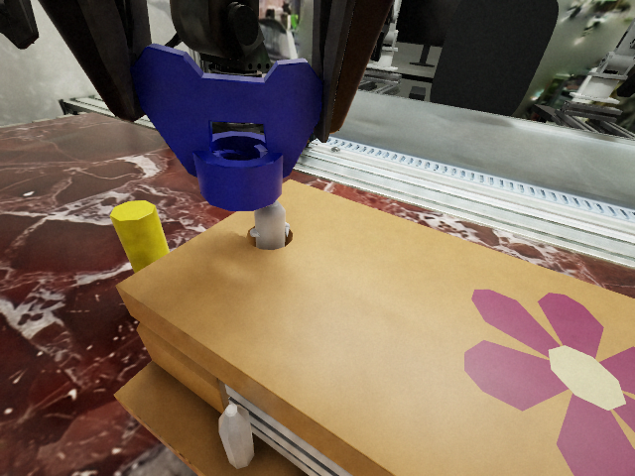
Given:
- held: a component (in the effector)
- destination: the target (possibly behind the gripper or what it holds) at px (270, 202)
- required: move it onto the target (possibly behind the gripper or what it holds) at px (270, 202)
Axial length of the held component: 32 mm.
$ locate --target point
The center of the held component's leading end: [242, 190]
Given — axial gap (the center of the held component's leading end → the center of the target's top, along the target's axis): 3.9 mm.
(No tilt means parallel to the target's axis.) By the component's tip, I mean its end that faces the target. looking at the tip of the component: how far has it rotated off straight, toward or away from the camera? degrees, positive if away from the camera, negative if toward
+4°
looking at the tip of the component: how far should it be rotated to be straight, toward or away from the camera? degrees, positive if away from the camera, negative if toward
-4°
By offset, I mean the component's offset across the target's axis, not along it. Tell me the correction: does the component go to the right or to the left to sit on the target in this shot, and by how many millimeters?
To the right, 7 millimeters
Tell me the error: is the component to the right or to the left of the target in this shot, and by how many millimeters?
To the left, 7 millimeters
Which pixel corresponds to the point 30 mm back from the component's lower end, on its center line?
[233, 64]
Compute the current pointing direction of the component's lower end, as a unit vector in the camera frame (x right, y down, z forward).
[-0.11, 0.75, 0.65]
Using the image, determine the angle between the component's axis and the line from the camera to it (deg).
58 degrees
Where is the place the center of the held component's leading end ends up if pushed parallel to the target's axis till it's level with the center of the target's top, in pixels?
[243, 202]
